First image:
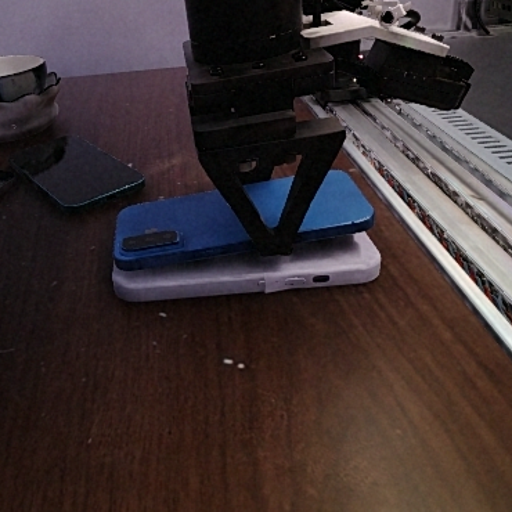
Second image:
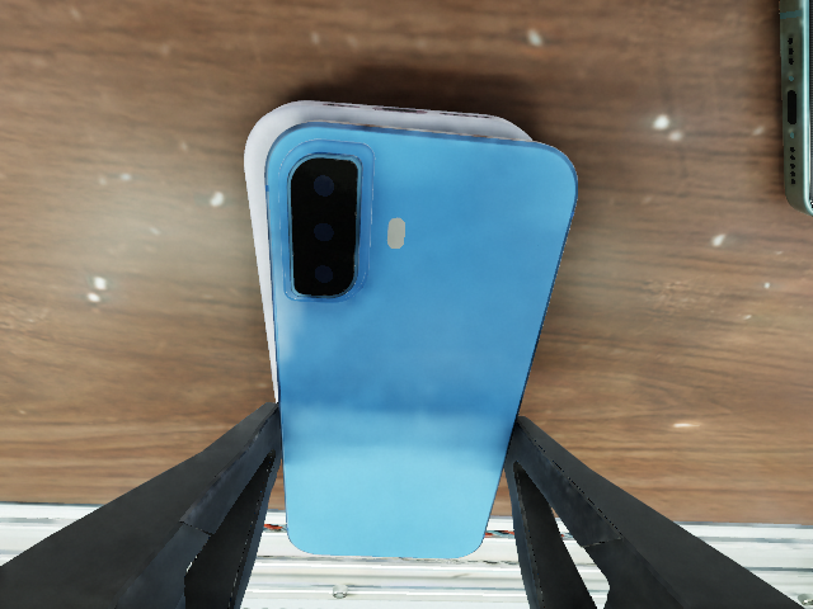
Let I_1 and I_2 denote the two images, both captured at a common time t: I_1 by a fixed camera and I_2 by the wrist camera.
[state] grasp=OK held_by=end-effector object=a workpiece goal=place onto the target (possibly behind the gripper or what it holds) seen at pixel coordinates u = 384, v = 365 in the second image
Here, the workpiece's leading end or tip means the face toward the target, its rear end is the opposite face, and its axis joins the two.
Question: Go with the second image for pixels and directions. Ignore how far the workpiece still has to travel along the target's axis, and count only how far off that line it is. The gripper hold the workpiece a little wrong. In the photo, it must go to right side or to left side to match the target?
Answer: Left side
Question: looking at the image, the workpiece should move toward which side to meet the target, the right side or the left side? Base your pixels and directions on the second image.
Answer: the left side
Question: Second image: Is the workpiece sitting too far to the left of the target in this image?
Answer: No
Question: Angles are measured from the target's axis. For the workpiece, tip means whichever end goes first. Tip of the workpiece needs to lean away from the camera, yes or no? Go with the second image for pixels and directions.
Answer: No
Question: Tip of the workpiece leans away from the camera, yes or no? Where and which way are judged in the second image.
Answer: Yes
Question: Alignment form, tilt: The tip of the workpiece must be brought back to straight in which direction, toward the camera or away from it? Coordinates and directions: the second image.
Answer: The tip must be brought back 6° toward the camera.
